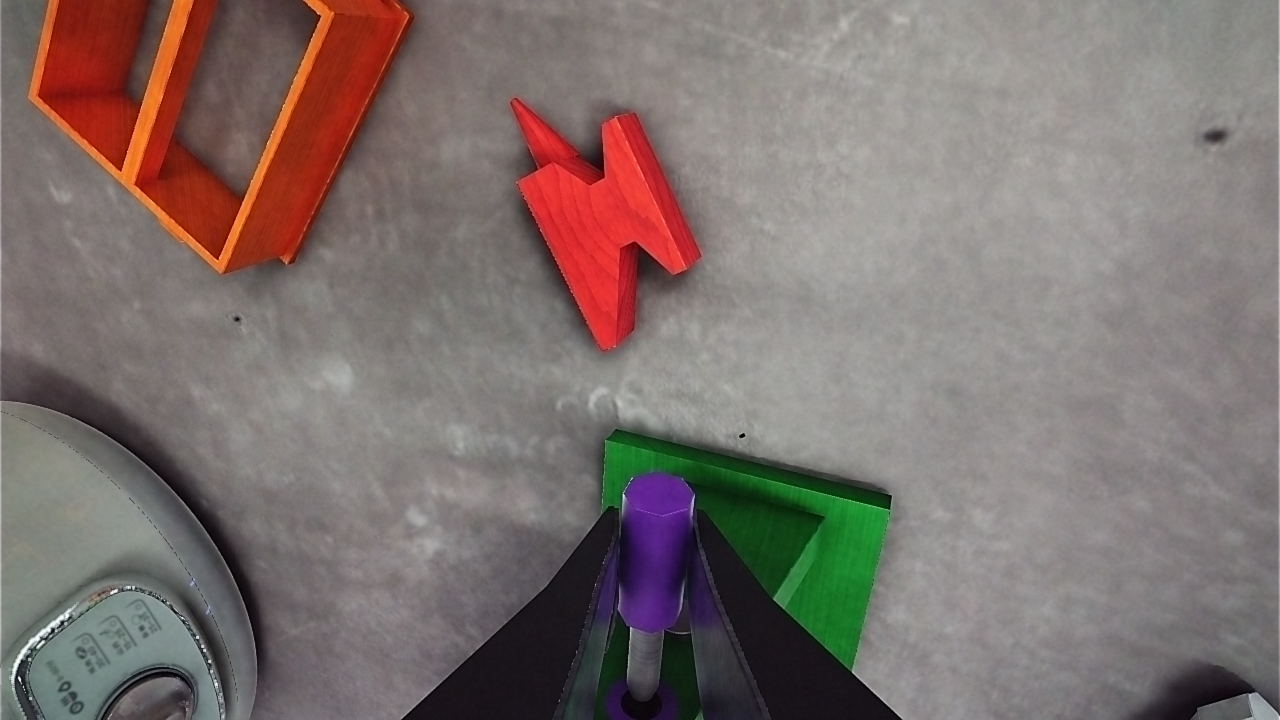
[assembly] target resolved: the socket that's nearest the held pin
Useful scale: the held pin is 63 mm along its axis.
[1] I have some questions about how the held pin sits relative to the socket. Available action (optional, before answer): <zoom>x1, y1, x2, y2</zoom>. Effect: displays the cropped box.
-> <zoom>580, 540, 760, 720</zoom>
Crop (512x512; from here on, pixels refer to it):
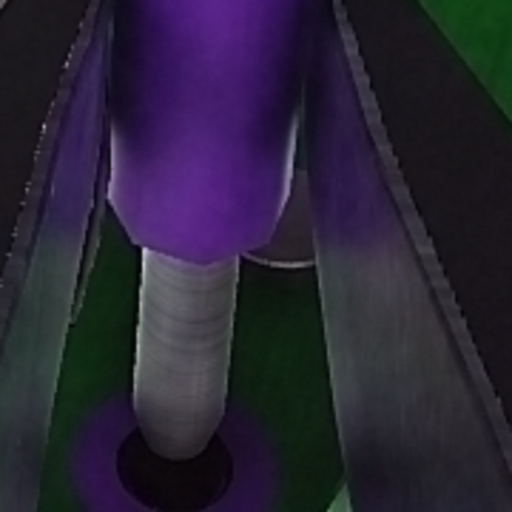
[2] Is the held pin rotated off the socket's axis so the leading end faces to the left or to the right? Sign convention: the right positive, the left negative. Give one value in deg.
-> 0
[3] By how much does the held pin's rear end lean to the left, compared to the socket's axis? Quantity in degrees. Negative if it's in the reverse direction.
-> 0
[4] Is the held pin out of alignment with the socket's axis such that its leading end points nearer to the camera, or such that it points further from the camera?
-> further
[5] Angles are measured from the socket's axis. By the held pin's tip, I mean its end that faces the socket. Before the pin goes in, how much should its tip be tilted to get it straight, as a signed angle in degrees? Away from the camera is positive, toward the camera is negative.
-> -6°
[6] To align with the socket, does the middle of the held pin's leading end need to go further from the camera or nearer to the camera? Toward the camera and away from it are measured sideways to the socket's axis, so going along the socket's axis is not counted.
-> nearer
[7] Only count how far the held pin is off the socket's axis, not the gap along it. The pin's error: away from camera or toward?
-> Away from the camera.
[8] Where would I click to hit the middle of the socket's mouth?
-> (174, 465)
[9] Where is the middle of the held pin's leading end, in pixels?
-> (176, 432)
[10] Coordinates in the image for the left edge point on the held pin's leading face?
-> (138, 429)
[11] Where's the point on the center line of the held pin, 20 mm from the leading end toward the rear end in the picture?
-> (190, 272)
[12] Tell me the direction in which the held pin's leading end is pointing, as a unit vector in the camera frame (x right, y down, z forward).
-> [-0.06, 0.87, 0.48]
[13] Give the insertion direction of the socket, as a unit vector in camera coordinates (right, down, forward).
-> [-0.05, 0.92, 0.39]
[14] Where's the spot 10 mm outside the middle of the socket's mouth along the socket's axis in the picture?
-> (181, 377)
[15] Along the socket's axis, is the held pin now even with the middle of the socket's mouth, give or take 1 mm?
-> yes
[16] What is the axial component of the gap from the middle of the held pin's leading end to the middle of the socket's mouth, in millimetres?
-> 0.8
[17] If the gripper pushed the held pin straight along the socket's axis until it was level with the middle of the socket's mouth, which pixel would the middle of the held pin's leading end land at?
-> (175, 439)
